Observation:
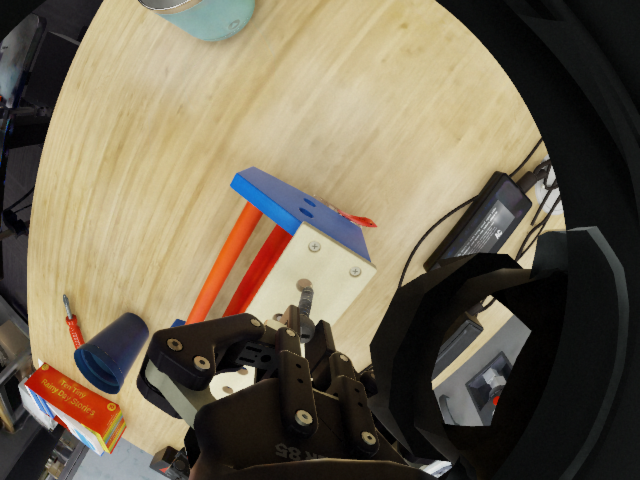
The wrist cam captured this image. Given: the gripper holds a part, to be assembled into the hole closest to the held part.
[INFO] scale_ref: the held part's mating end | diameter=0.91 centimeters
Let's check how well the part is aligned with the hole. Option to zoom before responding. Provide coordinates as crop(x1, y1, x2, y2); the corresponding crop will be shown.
crop(270, 230, 370, 330)
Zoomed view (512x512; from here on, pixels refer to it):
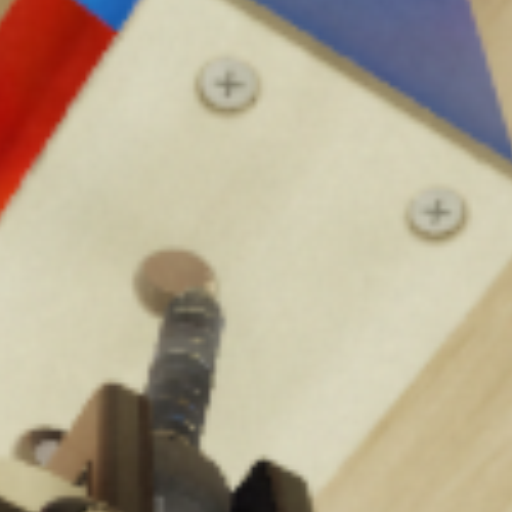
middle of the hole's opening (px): (175, 286)
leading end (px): (198, 301)
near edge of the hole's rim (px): (181, 252)
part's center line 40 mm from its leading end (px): (156, 482)
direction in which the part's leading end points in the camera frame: [0.10, -0.44, 0.89]
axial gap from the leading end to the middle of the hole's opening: 9.8 mm
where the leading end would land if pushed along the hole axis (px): (202, 270)
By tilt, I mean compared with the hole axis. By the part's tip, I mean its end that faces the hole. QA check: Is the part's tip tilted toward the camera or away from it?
The tip is tilted 6.9° toward the camera.
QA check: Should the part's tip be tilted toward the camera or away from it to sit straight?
The tip should be tilted 6.9° away from the camera.
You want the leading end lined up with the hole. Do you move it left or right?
left
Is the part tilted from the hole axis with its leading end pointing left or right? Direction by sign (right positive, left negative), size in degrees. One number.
2.5
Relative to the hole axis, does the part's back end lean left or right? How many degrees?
left, 2.5°
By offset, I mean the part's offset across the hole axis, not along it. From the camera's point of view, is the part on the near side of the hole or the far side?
The near side.
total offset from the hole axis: 5.2 mm
